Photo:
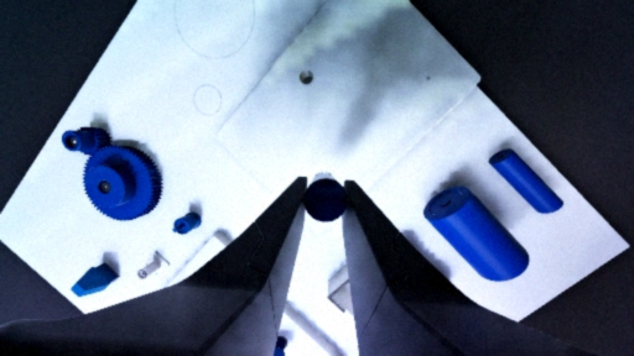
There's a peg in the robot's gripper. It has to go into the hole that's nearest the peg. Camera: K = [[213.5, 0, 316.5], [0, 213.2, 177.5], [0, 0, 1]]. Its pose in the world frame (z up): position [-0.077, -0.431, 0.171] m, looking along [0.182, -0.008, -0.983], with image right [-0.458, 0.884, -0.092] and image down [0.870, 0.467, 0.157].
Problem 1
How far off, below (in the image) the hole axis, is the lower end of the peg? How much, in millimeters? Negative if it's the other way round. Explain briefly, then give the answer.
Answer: Leading end at (323, 187), hole at (324, 183)
Gap along the axis ≈ 27.2 mm
Pushed straight in, it lands at (326, 179)
Its miss has a component of 3.7 px up in the image
Scale that way ≈ 1.37 px/mm
Offset = 3.7 / 1.37 = 2.7 mm
Answer: -2.7

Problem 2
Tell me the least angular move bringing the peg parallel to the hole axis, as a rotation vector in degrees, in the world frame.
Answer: [1, 7, 0]

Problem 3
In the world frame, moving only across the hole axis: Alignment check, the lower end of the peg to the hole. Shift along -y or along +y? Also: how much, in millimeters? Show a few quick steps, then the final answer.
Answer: Move right ≈ -1.3 mm, along [-0.46, 0.89, 0.00]
Move down in the image ≈ 2.7 mm, along [0.89, 0.46, 0.00]
y: -1.3 × 0.89 + 2.7 × 0.46 = 0.1 mm
Answer: 0.1 mm +y

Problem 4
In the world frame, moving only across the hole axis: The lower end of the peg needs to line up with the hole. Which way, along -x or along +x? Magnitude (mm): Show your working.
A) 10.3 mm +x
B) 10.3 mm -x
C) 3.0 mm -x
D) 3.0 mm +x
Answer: Move right ≈ -1.3 mm, along [-0.46, 0.89, 0.00]
Move down in the image ≈ 2.7 mm, along [0.89, 0.46, 0.00]
x: -1.3 × -0.46 + 2.7 × 0.89 = 3.0 mm
Answer: D

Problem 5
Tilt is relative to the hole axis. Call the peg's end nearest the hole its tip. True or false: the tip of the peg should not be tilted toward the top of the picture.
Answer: False

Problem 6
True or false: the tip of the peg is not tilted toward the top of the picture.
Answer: True

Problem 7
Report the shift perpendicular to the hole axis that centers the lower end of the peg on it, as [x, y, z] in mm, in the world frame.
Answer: [3.0, 0.1, 0.0]

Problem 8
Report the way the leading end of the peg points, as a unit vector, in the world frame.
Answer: [0.13, -0.01, -0.99]

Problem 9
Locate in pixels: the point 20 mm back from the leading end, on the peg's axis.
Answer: (324, 190)

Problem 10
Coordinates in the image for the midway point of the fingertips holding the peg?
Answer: (321, 187)

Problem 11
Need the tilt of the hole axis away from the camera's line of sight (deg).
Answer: 11

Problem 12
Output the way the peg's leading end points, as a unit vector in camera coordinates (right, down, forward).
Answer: [0.02, -0.05, 1.00]

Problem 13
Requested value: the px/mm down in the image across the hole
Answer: 1.4

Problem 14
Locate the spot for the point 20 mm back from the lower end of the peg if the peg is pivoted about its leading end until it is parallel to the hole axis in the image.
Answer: (321, 195)

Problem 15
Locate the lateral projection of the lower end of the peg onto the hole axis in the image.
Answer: (321, 191)
